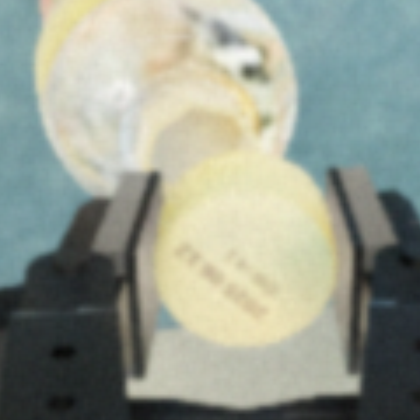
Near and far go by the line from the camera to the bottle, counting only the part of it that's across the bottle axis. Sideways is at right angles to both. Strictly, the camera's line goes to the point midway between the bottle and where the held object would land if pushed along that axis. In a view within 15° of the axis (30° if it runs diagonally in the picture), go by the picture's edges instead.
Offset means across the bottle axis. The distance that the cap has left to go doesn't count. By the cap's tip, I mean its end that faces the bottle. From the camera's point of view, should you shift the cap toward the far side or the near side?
The near side
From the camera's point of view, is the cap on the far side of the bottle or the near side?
The far side
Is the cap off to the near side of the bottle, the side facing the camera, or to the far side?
far
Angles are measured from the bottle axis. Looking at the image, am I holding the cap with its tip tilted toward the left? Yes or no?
No
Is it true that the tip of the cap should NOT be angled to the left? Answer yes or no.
no
